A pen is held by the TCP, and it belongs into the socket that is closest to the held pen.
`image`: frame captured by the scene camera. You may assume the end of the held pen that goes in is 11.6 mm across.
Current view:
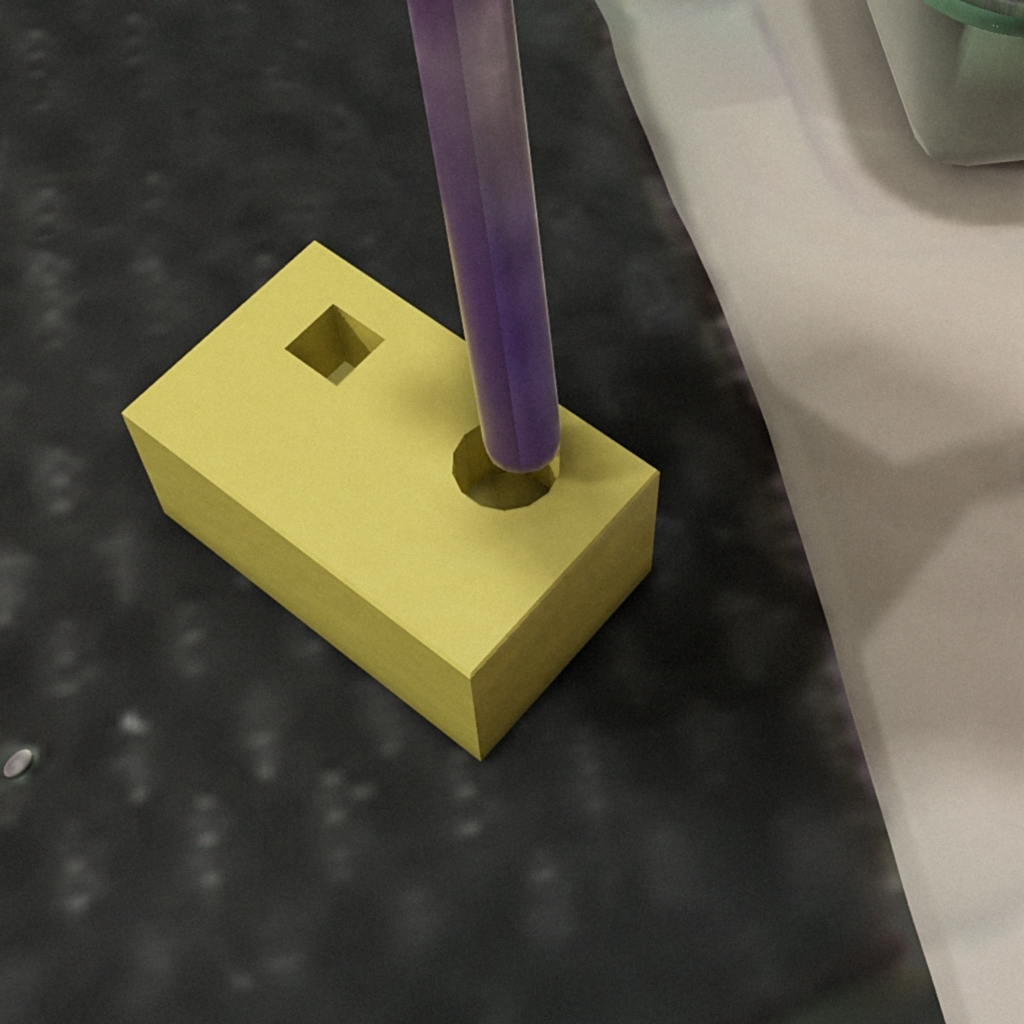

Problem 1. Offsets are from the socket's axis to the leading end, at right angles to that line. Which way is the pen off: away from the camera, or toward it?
toward
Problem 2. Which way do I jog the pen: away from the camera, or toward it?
away
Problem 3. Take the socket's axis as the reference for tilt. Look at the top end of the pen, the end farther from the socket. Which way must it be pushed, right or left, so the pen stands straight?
Right
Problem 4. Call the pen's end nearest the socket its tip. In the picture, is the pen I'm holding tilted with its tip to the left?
No
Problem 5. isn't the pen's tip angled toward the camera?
yes
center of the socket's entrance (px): (505, 463)
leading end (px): (524, 451)
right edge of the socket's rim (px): (560, 460)
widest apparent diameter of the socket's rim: 108 px
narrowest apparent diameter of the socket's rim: 91 px
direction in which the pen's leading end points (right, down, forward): [0.09, 0.60, 0.79]
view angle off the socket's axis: 32°
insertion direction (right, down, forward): [0.03, 0.50, 0.86]
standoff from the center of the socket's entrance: 3.9 mm
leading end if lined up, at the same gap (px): (505, 449)
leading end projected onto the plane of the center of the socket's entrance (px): (524, 465)
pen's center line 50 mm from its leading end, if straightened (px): (513, 230)
